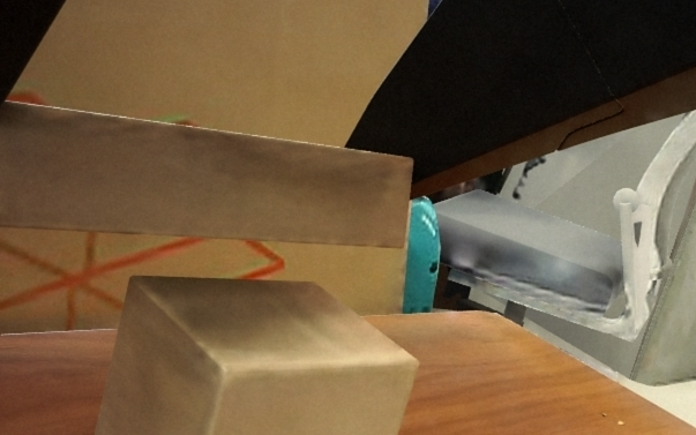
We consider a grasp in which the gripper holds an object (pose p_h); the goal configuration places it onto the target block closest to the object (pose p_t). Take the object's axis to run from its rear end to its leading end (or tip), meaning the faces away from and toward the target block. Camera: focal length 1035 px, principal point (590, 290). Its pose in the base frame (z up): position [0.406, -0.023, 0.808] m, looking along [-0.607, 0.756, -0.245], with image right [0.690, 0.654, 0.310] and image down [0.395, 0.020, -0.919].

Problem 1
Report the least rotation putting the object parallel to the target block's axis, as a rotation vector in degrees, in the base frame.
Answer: [0, 13, 0]

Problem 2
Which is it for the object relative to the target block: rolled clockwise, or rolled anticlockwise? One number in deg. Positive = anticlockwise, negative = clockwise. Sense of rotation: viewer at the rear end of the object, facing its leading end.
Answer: 0

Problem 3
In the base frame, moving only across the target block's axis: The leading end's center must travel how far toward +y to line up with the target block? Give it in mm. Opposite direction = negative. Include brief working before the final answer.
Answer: Move to the right ≈ 15.9 mm, along [0.52, 0.85, 0.00]
Move away from the viewer ≈ -13.2 mm, along [-0.85, 0.52, 0.00]
y: 15.9 × 0.85 + -13.2 × 0.52 = 6.7 mm
Answer: 6.7

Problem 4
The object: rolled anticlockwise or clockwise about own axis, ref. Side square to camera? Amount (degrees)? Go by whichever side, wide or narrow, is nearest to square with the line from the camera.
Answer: anticlockwise, 27 degrees

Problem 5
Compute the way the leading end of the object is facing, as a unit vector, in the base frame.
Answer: [0.23, 0.01, -0.97]

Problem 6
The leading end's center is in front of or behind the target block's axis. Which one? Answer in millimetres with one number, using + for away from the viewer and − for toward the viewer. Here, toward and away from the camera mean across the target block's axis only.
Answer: 13.2

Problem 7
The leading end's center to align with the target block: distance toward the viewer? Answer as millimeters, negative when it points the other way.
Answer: 13.2

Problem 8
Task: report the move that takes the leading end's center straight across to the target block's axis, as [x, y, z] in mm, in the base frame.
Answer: [19.6, 6.7, 0.0]

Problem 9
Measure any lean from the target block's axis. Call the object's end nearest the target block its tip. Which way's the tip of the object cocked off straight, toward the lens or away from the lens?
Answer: Toward

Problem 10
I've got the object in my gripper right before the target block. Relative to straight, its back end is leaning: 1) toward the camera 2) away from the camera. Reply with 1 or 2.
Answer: 2

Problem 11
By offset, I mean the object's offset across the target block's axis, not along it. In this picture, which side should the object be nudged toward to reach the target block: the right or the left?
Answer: It should be nudged toward the right.

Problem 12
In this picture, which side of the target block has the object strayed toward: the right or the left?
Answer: It has strayed toward the left.

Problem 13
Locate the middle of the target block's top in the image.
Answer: (276, 318)

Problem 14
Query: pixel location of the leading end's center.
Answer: (176, 225)

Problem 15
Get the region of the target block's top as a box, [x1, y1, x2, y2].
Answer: [123, 273, 424, 369]

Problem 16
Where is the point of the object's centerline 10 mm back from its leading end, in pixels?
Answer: (183, 156)

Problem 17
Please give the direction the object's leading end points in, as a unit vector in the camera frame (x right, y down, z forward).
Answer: [-0.14, 0.98, 0.11]

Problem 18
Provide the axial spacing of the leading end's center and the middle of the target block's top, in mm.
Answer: 5.8 mm

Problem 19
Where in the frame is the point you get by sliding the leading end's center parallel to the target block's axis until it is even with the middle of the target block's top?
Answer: (167, 262)

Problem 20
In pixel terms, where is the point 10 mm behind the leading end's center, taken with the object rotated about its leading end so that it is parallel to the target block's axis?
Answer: (191, 159)

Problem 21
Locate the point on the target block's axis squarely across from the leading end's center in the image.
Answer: (286, 279)
